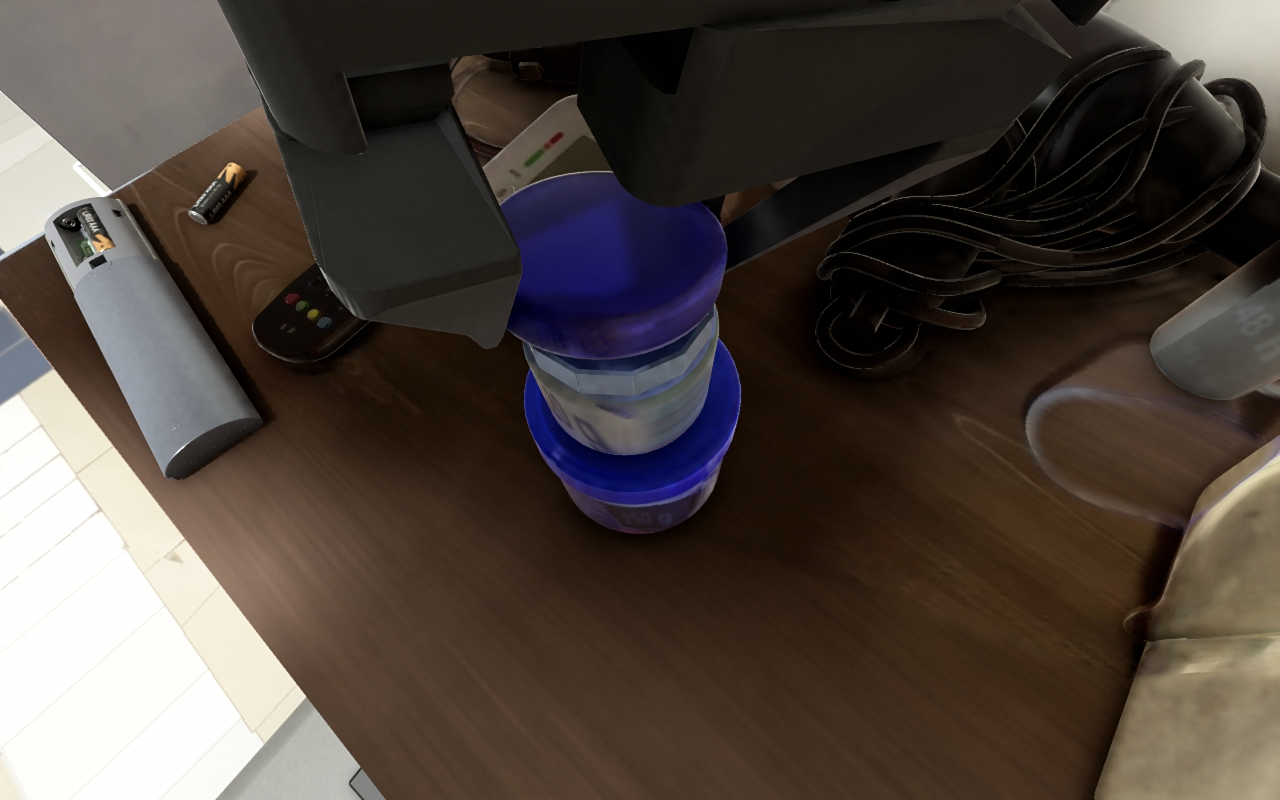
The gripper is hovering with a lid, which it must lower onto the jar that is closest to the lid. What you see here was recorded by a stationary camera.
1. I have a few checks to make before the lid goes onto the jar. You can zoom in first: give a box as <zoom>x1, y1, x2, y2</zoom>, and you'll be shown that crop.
<zoom>440, 80, 840, 480</zoom>
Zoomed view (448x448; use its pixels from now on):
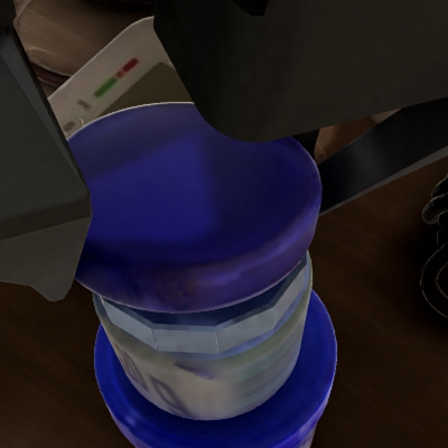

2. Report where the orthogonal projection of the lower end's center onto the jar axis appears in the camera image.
[193, 216]

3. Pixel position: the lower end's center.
[180, 222]

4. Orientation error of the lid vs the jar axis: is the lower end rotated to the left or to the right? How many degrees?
Left, 7°

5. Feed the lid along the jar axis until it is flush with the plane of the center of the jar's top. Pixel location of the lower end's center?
[183, 240]

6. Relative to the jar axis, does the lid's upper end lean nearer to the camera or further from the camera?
Further

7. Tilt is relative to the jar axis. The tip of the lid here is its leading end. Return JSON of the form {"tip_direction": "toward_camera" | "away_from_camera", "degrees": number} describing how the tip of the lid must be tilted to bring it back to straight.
{"tip_direction": "away_from_camera", "degrees": 10}

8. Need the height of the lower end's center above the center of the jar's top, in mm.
6 mm

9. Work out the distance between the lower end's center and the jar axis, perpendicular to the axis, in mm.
3 mm
